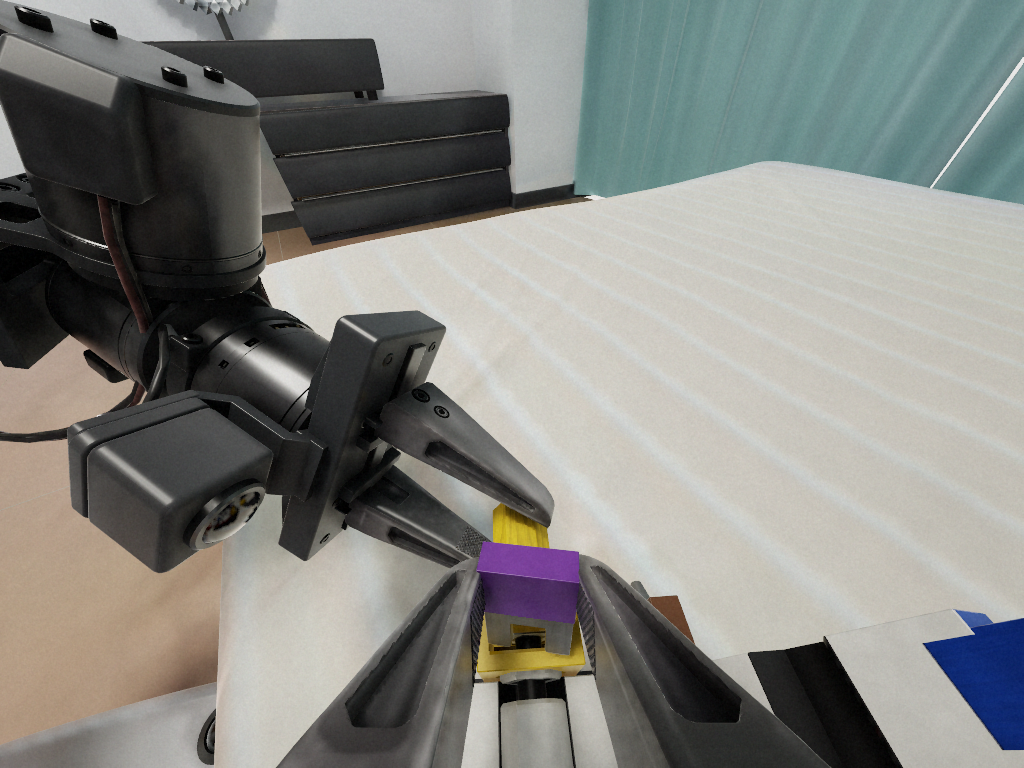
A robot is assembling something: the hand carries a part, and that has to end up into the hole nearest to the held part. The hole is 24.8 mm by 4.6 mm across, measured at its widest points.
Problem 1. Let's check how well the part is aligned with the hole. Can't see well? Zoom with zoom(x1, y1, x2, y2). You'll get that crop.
zoom(430, 550, 620, 740)
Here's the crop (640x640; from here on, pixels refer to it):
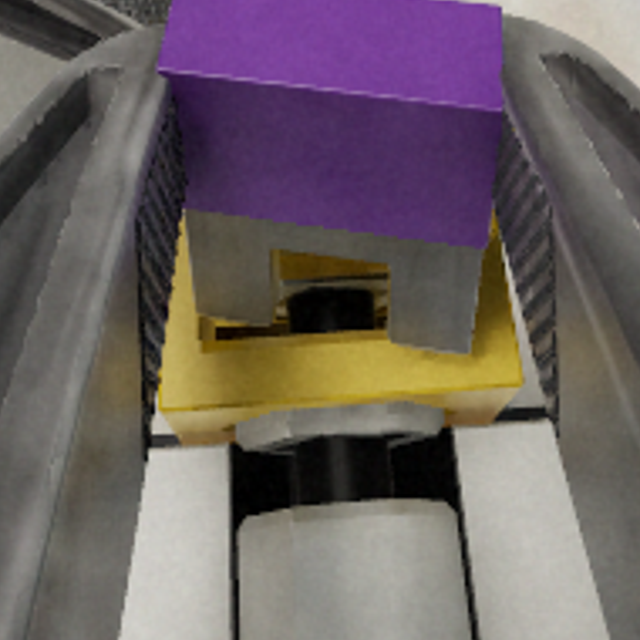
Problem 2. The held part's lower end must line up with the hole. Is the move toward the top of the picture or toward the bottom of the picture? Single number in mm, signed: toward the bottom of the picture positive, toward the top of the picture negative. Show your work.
Bottom at (332, 325), hole at (334, 297)
Gap along the axis ≈ 0.8 mm
Pushed straight in, it lands at (332, 327)
Its miss has a component of 30.4 px toward the bottom of the picture
Scale that way ≈ 13.75 px/mm
Offset = 30.4 / 13.75 = 2.2 mm
Answer: -2.2
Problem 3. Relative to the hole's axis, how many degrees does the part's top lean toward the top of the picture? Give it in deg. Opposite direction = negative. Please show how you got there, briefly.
Bottom at (332, 325)
30 mm back along its center line: (332, 135)
If it were straight, that would be at (338, 247)
The difference has a component of 114.6 px toward the top of the picture
At about 15.83 px/mm, that's 114.6 / 15.83 = 7.2 mm
Its top leans asin(7.2 / 30) = 14° that way, so its bottom points toward the bottom of the picture
Answer: +14
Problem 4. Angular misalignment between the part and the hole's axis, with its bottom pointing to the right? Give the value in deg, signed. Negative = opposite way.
0
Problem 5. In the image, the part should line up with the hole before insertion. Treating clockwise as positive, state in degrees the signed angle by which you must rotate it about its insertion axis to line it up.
-10°
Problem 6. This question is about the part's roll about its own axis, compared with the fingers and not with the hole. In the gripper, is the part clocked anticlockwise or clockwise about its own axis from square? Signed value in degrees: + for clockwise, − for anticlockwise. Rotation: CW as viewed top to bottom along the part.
+8
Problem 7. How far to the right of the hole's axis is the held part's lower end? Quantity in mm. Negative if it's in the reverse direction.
-0.3
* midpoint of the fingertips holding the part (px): (327, 93)
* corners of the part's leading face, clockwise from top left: (211, 290), (459, 326), (459, 362), (206, 325)
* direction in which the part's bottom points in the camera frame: [0.02, 0.87, 0.49]
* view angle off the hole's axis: 9°
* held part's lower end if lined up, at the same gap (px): (335, 295)
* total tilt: 14°
